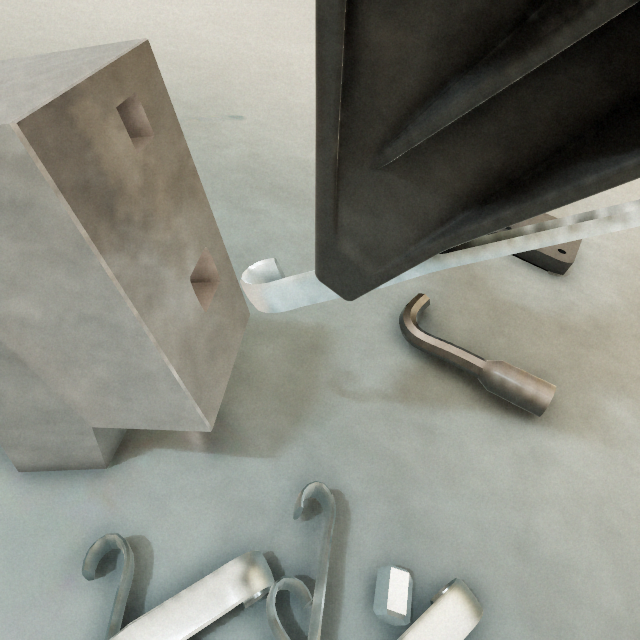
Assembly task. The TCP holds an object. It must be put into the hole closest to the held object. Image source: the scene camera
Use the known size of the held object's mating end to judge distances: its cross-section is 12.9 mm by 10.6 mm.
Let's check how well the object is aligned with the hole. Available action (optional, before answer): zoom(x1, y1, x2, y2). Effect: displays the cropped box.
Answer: zoom(140, 190, 320, 370)
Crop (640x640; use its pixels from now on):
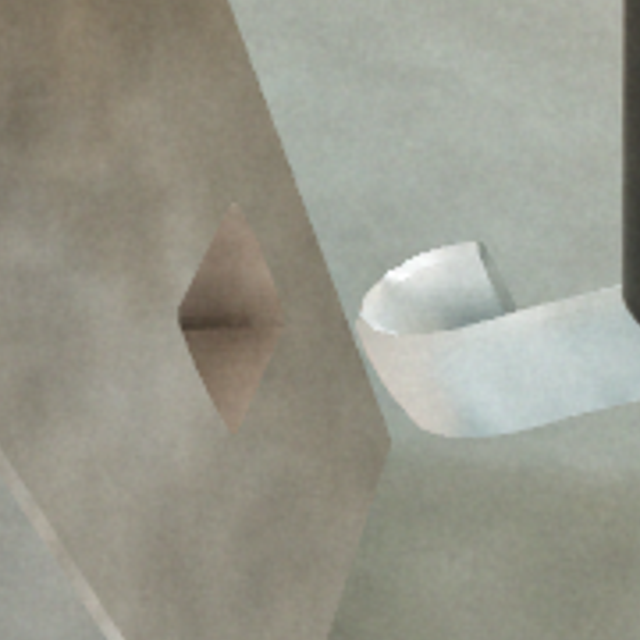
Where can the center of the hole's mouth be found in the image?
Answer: [234, 317]
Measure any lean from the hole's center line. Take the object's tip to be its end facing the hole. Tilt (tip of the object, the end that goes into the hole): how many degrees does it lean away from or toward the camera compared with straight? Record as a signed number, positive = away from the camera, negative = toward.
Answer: 3°
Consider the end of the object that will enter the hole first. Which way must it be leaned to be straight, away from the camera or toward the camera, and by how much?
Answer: Toward the camera, 3°
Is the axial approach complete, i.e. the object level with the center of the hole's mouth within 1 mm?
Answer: No
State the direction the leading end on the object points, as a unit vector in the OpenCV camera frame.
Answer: [-0.95, 0.19, 0.25]
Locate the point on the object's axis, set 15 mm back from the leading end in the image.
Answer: [560, 317]
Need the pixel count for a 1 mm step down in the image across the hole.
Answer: 13.0
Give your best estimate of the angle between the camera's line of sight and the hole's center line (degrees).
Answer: 64 degrees
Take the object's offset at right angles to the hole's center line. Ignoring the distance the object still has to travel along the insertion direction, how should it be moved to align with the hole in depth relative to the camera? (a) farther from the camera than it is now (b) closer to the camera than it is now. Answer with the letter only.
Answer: b
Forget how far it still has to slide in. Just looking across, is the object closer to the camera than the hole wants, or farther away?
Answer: farther away
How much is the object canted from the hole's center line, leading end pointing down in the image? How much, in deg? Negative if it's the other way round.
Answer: 11
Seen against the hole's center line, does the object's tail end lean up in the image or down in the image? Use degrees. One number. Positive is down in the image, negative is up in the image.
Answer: -11
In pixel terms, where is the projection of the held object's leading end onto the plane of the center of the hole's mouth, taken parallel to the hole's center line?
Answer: [254, 362]
